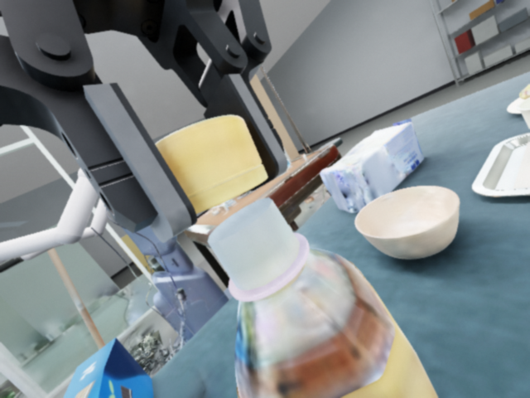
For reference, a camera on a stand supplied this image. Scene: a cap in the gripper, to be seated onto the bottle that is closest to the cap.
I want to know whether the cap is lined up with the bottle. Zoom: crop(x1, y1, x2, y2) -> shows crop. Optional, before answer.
crop(160, 120, 330, 290)
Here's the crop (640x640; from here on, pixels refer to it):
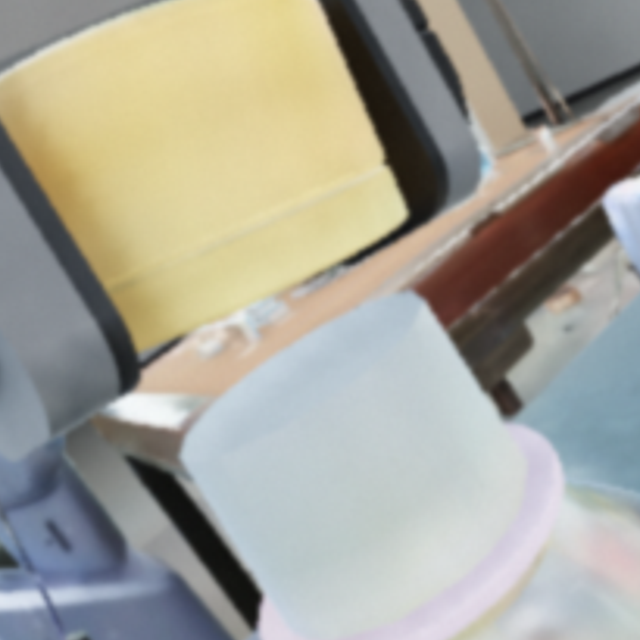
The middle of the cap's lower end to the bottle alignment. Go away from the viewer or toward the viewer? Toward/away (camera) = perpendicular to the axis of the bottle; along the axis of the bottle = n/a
Away
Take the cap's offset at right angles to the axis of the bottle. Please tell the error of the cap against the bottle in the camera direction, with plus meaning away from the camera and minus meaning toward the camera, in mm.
-2.7 mm
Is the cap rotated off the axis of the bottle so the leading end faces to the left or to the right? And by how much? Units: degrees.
Left, 8.0°
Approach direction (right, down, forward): [0.51, 0.83, 0.21]
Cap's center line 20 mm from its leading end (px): [141, 72]
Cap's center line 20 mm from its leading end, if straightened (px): [110, 86]
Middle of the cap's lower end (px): [243, 286]
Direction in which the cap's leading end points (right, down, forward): [0.39, 0.90, 0.18]
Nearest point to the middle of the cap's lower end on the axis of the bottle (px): [244, 282]
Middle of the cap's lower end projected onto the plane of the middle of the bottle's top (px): [302, 376]
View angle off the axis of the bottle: 76.9°
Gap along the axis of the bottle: 0.99 cm
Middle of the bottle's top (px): [301, 369]
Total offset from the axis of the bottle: 0.27 cm
